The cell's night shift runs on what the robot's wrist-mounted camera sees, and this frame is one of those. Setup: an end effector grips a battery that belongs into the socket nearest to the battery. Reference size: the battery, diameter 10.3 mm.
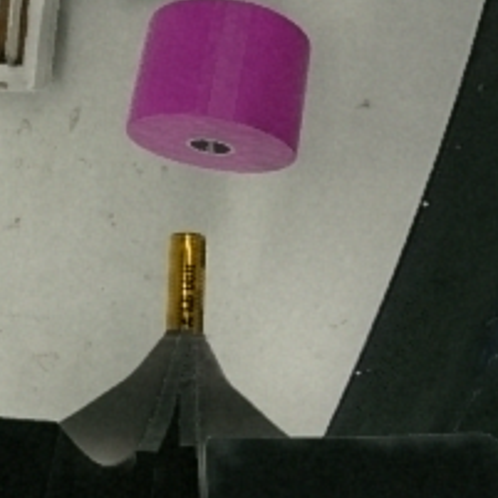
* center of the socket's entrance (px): (210, 146)
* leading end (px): (187, 235)
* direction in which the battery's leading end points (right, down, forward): [0.03, -0.99, 0.17]
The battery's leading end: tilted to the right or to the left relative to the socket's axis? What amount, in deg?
left, 8°
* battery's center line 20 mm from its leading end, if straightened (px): (175, 307)
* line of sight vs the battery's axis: 79°
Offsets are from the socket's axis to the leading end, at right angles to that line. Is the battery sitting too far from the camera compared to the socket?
No
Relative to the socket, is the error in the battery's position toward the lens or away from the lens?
Toward the lens
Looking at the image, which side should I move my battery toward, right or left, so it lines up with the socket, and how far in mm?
Right, 1.9 mm
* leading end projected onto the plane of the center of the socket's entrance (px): (205, 136)
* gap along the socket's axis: 28.9 mm
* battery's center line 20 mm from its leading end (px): (185, 308)
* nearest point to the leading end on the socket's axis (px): (193, 241)
